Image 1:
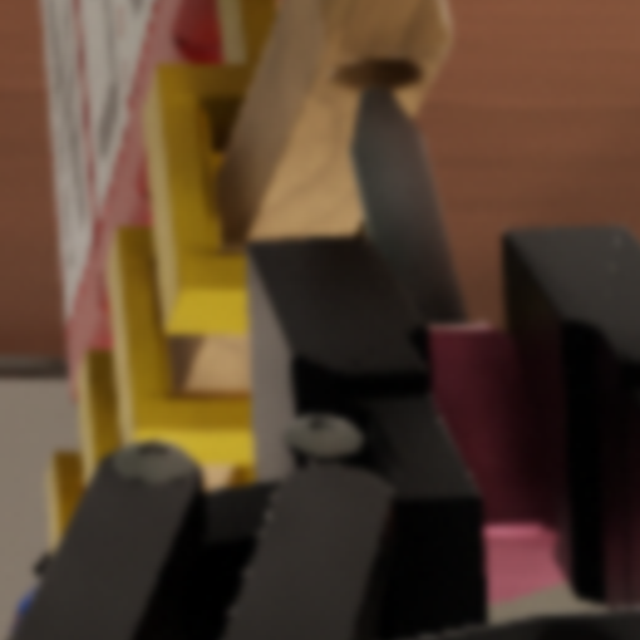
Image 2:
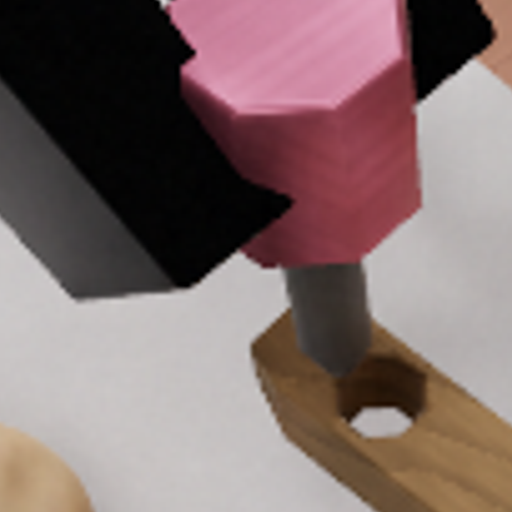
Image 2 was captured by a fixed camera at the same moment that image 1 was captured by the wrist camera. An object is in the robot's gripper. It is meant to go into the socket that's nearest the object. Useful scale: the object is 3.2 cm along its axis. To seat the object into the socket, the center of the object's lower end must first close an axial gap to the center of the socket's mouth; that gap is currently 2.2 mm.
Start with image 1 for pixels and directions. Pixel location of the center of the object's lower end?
(374, 91)
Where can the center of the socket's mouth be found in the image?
(375, 74)
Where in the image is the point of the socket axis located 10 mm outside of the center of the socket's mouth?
(397, 217)
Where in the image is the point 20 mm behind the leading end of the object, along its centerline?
(439, 377)
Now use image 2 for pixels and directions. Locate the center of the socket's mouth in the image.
(381, 396)
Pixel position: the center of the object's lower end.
(340, 366)
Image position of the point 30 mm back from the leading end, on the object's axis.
(287, 52)
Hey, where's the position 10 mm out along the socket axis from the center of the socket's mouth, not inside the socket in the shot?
(383, 330)
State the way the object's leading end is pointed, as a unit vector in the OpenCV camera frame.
[-0.05, 0.59, 0.81]
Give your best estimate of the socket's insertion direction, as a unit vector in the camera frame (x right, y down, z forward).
[-0.14, 0.48, 0.86]
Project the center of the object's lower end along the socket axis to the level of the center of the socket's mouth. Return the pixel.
(341, 379)
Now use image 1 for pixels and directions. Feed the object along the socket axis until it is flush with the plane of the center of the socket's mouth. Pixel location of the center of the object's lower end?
(369, 60)
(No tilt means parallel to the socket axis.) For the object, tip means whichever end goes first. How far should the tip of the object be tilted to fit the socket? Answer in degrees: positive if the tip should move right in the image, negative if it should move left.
+4.0°
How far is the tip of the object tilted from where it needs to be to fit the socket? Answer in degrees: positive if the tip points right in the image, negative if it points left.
-4.0°
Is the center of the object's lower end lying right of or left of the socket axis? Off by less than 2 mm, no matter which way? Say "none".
none
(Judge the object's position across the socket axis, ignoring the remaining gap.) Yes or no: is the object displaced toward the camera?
Yes
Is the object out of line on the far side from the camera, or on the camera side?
On the camera side, 3.2 mm.
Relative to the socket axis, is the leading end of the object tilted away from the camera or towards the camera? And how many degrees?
away, 7.6°
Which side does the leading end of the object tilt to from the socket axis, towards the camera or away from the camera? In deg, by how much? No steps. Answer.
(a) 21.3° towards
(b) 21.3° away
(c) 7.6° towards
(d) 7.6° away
d
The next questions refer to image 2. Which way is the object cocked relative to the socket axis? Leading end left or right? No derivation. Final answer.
right
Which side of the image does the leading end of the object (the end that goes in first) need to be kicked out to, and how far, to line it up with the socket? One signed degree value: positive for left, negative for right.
4.5°
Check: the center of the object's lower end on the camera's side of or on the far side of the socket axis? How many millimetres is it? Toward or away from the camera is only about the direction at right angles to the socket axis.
far side, 1.3 mm
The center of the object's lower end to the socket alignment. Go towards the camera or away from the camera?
towards
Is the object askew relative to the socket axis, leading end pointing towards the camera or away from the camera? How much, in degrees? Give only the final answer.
towards, 7.3°
